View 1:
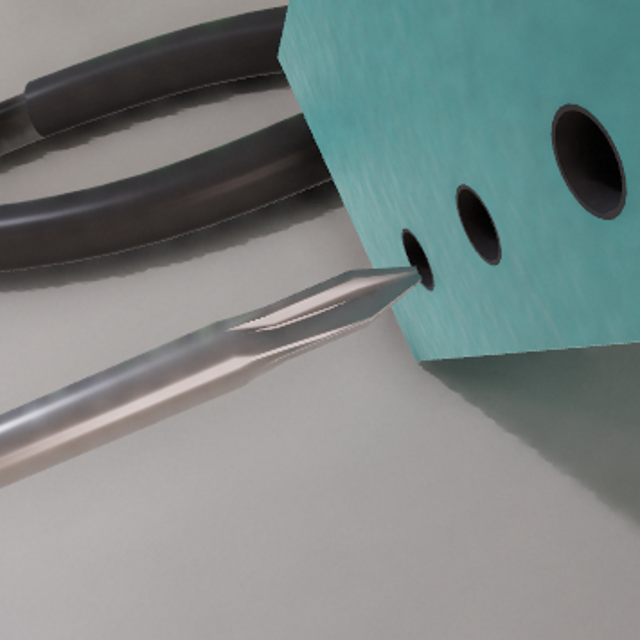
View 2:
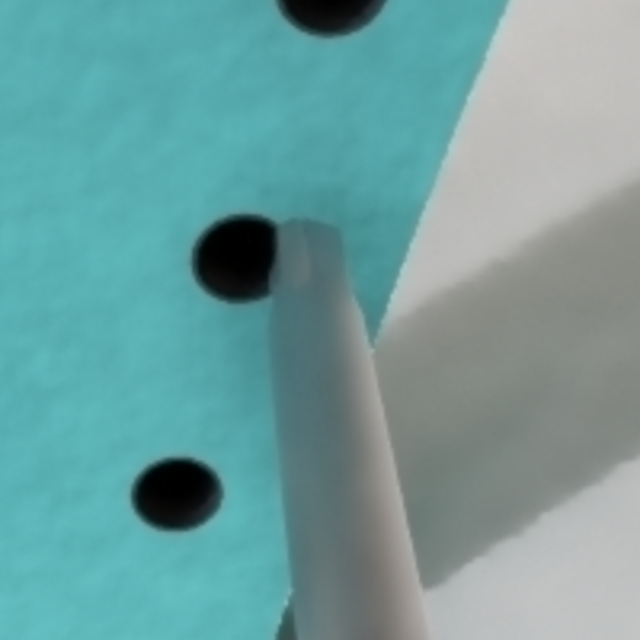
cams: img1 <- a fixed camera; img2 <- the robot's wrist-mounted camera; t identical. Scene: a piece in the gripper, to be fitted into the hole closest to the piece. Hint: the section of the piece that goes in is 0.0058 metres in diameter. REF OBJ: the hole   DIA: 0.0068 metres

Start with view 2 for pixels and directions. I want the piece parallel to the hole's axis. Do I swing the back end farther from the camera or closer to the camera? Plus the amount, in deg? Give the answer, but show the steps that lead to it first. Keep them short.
If it were straight, the piece would be seen about 25° from end-on
It's seen about 23° from end-on
Its back end leans 25 - 23 = 2° closer to the camera, so its leading end points farther from the camera
So: 2° farther
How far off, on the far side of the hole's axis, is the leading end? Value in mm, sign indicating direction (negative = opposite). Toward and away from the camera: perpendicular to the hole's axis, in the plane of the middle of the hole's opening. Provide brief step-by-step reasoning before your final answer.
View 2: leading end at [300, 225], hole at [242, 259]
View 1: leading end at [417, 274], hole at [477, 225]
Let g be the gap along the axis, d the offset away from view 2's camera, and s the offset to the right in view 2
s ≈ 4.3 mm
In view 2 it looks -2.0 mm out along the axis: 0.43 g + 0.9 d - 0.04 s = -2.0
In view 1 it looks 5.4 mm out along the axis: 0.95 g + 0.29 d - 0.12 s = 5.4
Solving: g = 8.0 mm, d = -5.9 mm
So: -5.9
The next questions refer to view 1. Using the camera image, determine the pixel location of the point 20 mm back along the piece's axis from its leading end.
[185, 372]
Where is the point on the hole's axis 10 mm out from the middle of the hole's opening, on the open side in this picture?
[368, 273]
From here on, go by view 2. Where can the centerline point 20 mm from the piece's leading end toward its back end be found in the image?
[319, 360]
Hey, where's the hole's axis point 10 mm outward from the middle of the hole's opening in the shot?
[246, 320]
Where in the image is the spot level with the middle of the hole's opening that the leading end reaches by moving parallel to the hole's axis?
[294, 181]
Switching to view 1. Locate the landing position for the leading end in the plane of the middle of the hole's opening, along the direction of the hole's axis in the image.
[515, 231]
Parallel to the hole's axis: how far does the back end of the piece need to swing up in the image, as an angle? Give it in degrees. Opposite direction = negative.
-1
